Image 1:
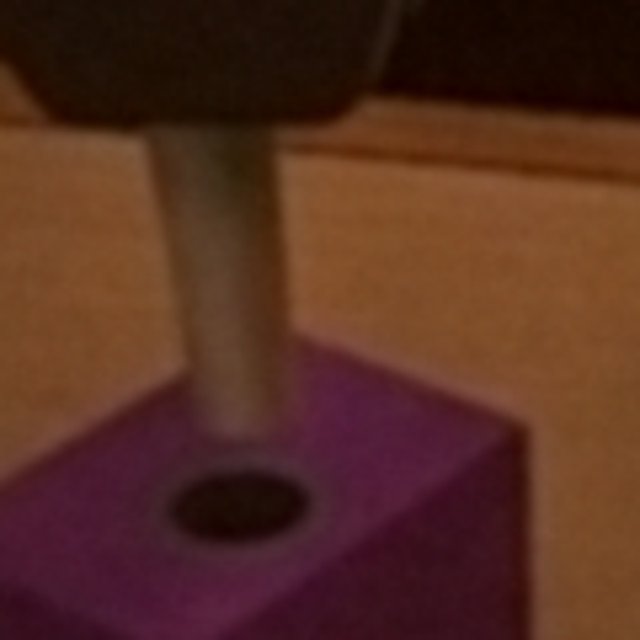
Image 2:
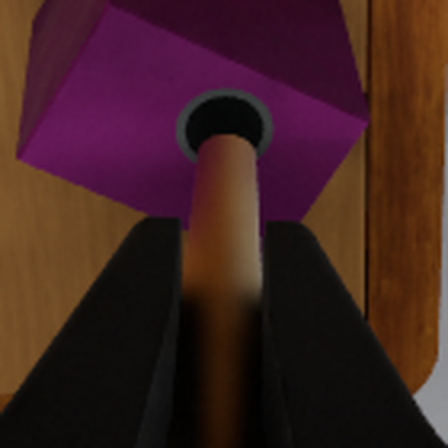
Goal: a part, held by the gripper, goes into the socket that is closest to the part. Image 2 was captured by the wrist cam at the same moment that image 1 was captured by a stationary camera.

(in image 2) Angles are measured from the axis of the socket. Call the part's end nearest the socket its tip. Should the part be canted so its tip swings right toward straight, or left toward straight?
Left
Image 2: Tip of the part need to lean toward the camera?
No
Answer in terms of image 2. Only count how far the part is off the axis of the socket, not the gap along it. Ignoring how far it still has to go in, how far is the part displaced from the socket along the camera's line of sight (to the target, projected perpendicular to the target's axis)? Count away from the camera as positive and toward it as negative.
-0.8 mm
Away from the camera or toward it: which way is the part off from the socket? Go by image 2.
toward
